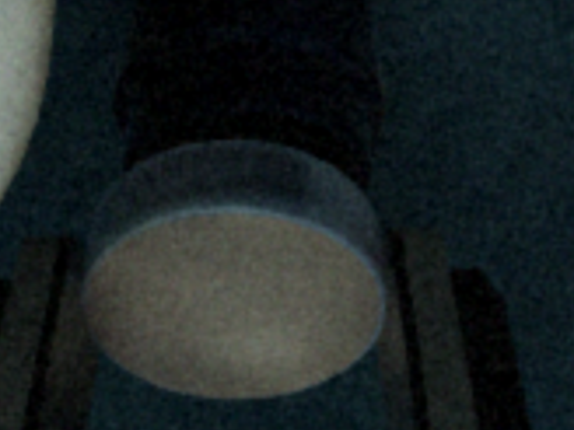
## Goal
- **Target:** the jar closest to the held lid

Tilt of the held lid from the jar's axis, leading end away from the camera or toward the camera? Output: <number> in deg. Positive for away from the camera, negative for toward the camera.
12
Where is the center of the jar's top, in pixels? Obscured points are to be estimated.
(247, 180)
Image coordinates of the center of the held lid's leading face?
(234, 249)
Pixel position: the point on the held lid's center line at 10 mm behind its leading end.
(233, 305)
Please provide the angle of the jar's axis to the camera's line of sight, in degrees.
56
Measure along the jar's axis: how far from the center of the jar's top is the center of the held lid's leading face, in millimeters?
11 mm
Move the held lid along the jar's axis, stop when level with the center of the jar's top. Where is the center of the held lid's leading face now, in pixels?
(236, 180)
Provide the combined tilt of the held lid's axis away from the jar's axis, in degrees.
12
